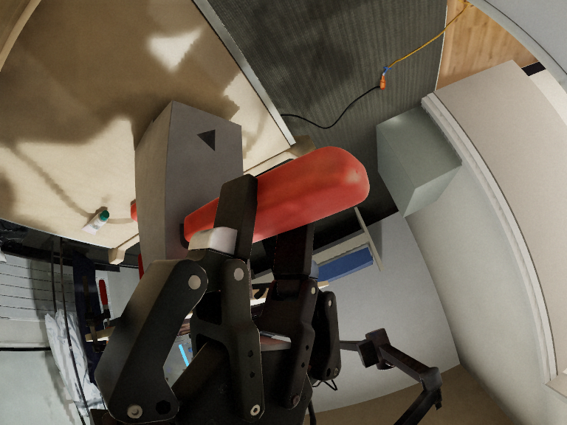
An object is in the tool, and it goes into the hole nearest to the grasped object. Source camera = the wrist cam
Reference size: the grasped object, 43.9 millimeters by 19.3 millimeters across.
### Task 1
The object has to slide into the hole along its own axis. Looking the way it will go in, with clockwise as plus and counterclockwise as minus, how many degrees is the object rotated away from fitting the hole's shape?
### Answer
+8°
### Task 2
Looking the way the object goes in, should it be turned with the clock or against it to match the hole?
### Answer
Against it
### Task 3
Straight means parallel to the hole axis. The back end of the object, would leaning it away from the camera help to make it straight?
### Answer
No
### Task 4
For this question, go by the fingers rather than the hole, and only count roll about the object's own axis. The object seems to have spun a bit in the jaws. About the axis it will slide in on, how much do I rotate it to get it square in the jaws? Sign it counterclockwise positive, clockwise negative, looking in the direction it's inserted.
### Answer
-7°
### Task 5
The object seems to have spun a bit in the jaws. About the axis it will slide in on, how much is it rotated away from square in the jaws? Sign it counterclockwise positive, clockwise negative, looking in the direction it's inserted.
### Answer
7°
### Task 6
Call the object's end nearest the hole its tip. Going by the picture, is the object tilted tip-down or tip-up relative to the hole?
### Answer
tip-down
